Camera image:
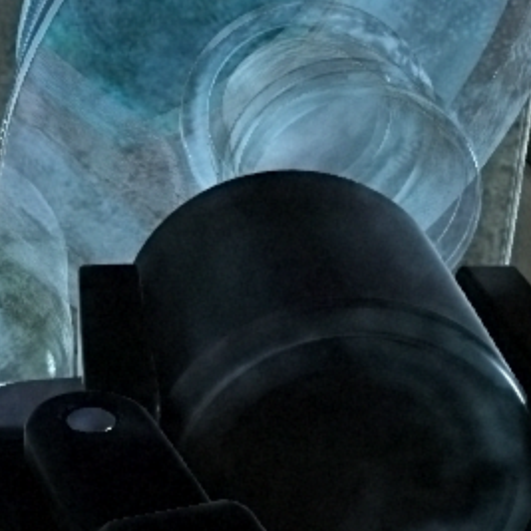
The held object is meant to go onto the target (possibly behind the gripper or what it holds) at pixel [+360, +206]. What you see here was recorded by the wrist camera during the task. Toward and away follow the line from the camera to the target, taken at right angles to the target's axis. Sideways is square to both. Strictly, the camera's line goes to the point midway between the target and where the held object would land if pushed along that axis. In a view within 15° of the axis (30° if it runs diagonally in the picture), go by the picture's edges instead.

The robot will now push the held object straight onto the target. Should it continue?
No. Shift the held object 16 mm right and 2 mm closer to the camera. Then guide it straight on.

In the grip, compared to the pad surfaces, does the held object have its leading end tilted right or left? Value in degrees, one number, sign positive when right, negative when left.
1

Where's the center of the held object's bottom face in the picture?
(283, 321)

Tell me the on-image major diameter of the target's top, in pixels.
251

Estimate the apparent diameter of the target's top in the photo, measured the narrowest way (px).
226

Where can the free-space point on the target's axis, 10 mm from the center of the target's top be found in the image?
(375, 231)

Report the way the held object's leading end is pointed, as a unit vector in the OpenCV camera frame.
[-0.04, -0.38, 0.92]

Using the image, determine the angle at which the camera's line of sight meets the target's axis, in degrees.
23

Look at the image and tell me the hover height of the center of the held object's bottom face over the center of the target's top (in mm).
19

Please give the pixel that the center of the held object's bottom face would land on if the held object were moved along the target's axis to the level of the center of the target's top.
(263, 268)

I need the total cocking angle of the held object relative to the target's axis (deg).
0
